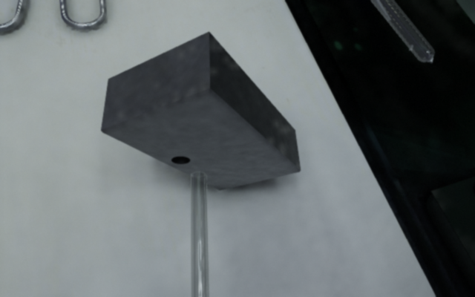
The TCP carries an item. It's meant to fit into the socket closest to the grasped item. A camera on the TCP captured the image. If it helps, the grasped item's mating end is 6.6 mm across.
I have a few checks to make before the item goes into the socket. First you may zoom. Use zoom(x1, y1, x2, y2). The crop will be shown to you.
zoom(150, 130, 260, 240)
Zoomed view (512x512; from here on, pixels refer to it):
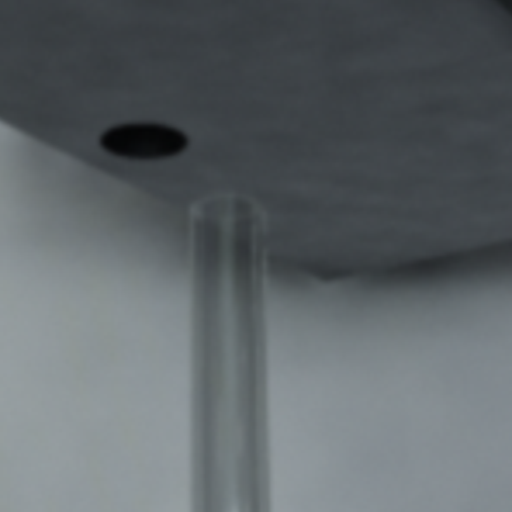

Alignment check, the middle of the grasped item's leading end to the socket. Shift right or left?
left

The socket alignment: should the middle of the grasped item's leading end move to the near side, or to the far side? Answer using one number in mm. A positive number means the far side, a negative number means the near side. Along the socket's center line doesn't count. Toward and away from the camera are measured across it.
3.1

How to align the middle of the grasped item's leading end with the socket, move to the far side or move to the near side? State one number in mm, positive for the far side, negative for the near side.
3.1
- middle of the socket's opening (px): (144, 141)
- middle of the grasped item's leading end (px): (226, 207)
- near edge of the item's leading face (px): (227, 194)
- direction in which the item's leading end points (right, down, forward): [-0.06, -0.90, 0.43]
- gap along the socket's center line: 7.8 mm
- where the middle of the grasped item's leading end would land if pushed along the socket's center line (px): (226, 128)
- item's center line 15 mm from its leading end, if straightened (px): (226, 369)
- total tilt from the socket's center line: 0.8°
